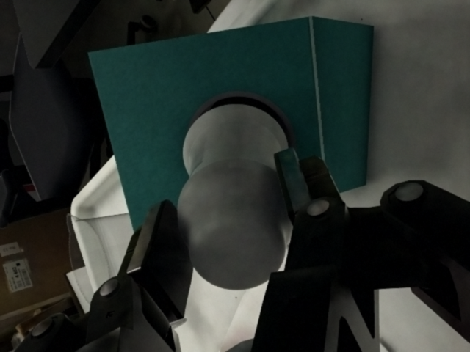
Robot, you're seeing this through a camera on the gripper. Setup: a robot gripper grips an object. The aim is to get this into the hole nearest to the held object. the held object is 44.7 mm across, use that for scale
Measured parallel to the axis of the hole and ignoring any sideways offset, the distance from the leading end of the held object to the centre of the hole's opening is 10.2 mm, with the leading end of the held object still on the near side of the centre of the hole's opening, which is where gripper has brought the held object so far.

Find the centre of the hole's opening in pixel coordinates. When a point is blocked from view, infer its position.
(239, 147)
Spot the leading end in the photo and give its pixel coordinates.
(235, 153)
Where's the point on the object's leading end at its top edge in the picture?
(235, 103)
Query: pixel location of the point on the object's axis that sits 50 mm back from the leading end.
(236, 218)
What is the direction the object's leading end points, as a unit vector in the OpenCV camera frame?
[0.00, -0.47, 0.88]
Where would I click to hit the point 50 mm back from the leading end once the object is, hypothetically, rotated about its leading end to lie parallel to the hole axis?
(204, 200)
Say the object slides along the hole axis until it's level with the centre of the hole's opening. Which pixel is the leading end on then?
(240, 146)
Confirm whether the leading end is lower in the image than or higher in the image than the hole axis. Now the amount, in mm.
Higher, 0.3 mm
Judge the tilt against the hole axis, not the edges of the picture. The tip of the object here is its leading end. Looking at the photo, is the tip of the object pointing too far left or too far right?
It's pointing too far left.
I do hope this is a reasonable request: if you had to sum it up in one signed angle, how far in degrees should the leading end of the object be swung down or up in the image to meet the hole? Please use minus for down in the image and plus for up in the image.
-7°
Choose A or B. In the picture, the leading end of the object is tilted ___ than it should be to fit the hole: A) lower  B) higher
B
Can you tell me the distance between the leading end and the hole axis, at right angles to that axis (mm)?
0.4 mm
